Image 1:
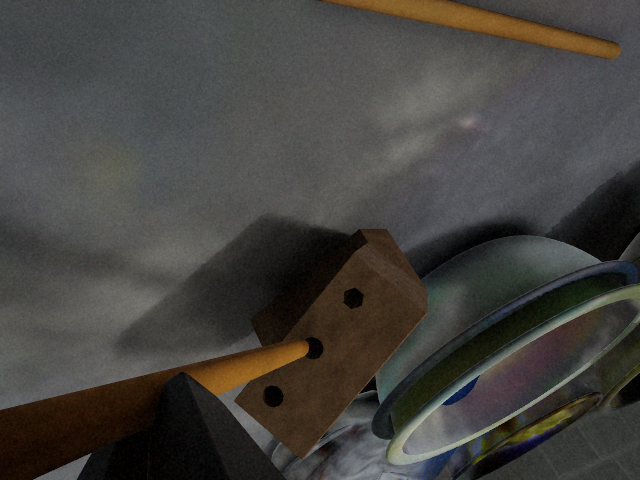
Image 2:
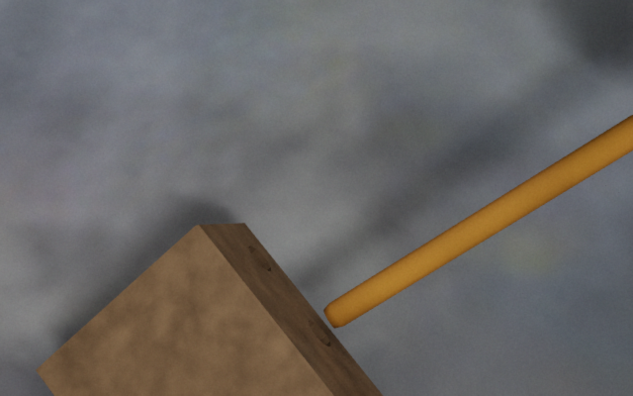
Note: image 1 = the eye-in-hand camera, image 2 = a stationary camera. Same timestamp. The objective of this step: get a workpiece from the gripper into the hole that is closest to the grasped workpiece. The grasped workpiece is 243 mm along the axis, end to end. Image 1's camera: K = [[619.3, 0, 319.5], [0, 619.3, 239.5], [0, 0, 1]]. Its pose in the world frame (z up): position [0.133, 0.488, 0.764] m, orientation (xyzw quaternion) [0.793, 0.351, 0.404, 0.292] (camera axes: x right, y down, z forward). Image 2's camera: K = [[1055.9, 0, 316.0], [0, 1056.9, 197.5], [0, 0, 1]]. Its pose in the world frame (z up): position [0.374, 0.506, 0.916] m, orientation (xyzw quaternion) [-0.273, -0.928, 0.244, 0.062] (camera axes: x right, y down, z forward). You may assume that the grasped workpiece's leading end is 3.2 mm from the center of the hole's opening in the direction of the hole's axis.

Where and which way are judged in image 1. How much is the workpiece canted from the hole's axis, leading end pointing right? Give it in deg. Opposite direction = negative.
-0.8
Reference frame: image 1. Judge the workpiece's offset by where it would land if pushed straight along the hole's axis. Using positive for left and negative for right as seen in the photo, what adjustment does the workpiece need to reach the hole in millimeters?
-3.5 mm
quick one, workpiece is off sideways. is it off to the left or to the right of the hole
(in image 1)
to the left
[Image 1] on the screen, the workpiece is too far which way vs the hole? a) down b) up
b
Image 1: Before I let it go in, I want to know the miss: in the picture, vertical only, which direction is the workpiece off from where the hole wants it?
Up
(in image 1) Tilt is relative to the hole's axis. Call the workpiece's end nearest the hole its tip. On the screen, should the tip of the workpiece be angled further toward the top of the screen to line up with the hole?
Yes
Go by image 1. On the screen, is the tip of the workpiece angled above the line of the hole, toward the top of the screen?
No
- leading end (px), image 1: (300, 347)
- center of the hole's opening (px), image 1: (312, 348)
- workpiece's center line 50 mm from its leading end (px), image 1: (265, 359)
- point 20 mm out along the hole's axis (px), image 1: (300, 363)
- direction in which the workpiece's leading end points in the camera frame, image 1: [0.16, 0.11, 0.98]
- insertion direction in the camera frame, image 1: [0.17, -0.07, 0.98]
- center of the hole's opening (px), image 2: (319, 333)
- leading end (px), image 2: (329, 319)
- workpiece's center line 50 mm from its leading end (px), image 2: (509, 208)
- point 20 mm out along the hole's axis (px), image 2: (383, 279)
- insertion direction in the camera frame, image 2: [-0.74, 0.65, 0.19]
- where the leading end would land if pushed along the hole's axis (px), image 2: (319, 327)
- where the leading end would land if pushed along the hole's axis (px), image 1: (302, 345)
